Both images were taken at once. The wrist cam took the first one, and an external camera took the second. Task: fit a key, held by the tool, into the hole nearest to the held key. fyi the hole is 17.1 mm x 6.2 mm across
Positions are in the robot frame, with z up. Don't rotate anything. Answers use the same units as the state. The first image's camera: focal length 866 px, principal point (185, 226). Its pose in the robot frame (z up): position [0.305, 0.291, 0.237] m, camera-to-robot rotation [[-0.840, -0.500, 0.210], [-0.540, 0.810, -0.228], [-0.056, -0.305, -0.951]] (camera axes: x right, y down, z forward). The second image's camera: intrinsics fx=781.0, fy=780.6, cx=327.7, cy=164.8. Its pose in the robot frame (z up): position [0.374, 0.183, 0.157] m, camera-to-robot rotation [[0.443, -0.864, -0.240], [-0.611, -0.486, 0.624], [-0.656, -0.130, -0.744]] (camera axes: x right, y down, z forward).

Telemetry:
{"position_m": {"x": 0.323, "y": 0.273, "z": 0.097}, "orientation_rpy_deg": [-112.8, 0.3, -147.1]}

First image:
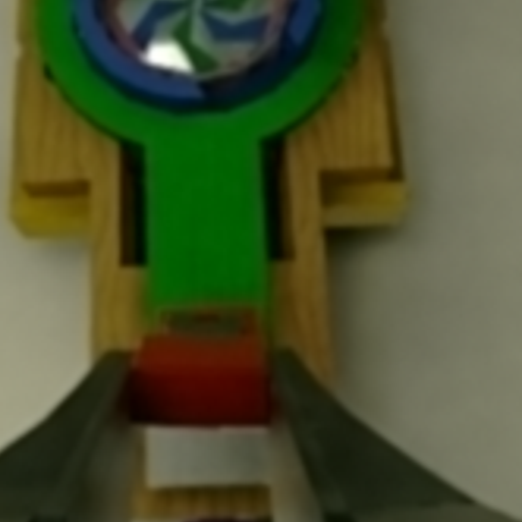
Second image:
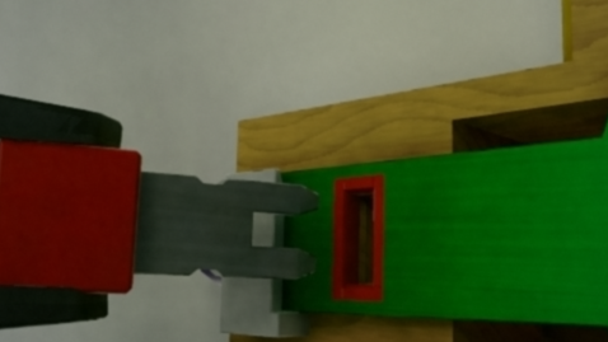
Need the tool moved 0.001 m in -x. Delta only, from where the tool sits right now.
{"x": -0.001, "y": 0.000, "z": 0.000}
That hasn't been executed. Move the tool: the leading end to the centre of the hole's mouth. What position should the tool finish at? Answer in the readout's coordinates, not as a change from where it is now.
{"x": 0.323, "y": 0.273, "z": 0.085}
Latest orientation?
[-112.8, 0.3, -147.1]
